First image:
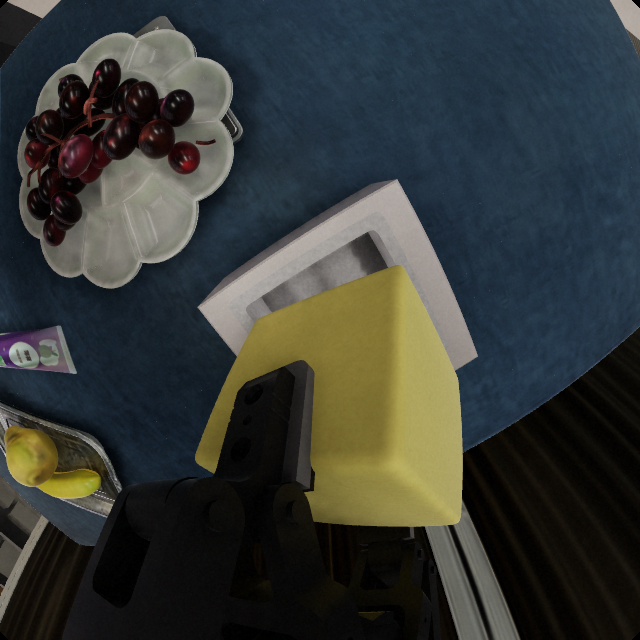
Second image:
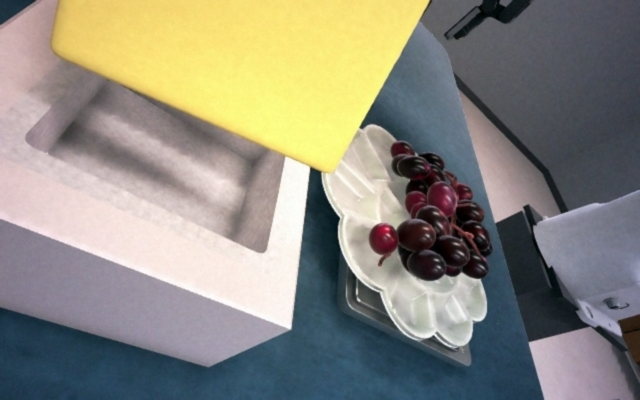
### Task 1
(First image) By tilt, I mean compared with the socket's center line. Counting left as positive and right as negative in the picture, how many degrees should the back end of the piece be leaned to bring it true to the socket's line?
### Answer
-21°

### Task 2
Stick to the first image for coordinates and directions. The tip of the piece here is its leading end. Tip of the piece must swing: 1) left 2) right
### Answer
1

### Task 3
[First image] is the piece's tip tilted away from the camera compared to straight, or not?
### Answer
no

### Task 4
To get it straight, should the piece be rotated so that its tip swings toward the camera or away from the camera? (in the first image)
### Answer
Away from the camera

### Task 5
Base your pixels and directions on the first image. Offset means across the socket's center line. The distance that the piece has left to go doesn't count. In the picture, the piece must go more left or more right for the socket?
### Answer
More left
